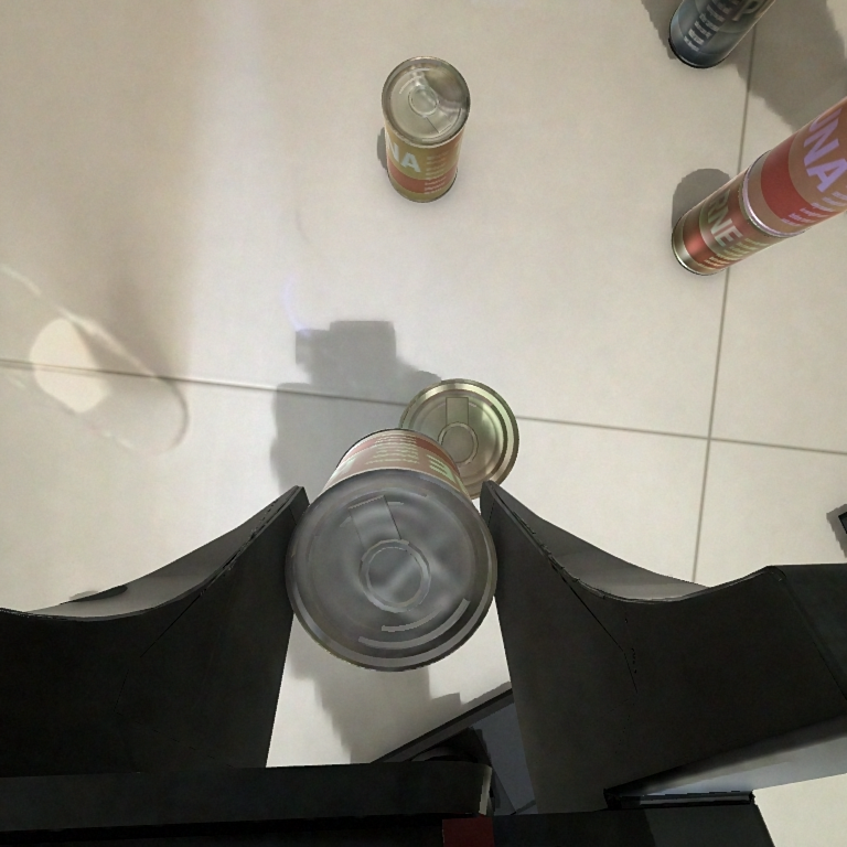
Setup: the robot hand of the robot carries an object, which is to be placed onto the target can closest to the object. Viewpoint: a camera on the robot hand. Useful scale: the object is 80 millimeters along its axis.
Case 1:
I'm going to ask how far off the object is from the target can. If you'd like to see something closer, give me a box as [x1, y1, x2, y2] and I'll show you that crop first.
[220, 210, 590, 580]
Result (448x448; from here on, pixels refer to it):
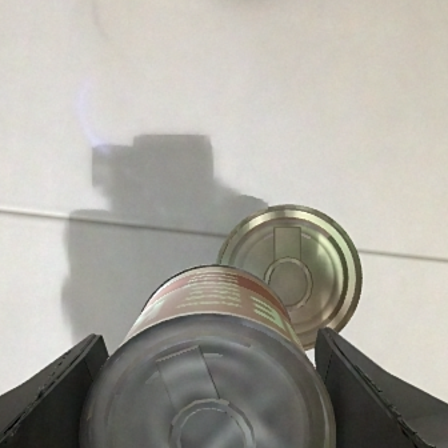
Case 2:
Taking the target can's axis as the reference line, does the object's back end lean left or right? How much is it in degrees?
Left, 0.5°
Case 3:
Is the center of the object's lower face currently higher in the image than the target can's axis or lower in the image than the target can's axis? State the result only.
Lower
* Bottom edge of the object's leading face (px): [215, 417]
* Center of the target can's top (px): [288, 278]
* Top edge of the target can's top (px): [288, 203]
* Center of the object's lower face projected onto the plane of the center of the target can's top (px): [215, 337]
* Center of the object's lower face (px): [214, 341]
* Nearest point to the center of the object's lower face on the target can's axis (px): [291, 279]
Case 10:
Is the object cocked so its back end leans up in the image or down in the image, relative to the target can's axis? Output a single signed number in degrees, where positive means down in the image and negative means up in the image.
6.3
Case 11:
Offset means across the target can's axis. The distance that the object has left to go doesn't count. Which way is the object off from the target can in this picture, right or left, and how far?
Left, 26 mm
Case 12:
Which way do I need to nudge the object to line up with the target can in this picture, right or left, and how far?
Right, 26 mm
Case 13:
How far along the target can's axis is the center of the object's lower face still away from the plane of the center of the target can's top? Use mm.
Unclear when looking along the axis: probably 0 to 16 mm. A side view would settle it.
